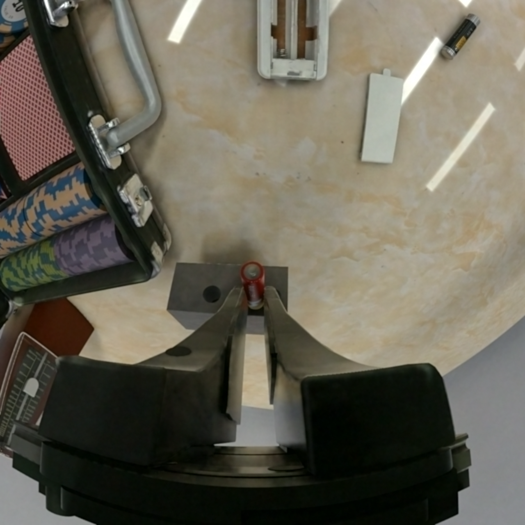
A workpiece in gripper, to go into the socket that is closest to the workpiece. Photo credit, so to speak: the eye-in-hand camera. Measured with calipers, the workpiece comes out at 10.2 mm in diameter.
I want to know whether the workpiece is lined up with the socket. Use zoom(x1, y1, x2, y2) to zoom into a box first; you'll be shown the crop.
zoom(210, 250, 310, 350)
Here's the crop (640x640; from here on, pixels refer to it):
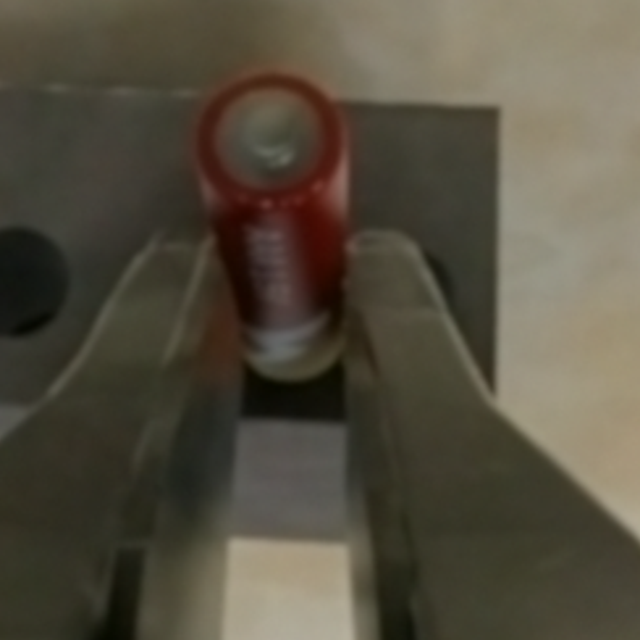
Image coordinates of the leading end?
(291, 327)
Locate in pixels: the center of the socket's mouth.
(397, 301)
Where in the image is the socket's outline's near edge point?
(399, 359)
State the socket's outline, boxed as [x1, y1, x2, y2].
[335, 245, 458, 358]
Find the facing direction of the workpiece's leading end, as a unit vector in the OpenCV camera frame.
[0.01, 0.43, 0.90]
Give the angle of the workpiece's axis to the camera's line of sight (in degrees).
17°
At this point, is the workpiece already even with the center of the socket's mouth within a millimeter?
no
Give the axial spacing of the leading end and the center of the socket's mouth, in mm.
3.0 mm
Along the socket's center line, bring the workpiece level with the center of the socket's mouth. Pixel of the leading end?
(292, 339)
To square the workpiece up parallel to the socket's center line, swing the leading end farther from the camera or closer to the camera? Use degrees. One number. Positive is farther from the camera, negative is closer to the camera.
-4
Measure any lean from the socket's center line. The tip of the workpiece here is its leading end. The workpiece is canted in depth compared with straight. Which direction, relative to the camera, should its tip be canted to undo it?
Toward the camera
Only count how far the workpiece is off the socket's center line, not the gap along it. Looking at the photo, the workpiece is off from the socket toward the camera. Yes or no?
Yes
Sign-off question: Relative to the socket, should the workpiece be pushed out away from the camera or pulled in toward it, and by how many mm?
Out away from the camera, 3.5 mm
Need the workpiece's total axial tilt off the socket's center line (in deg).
4°
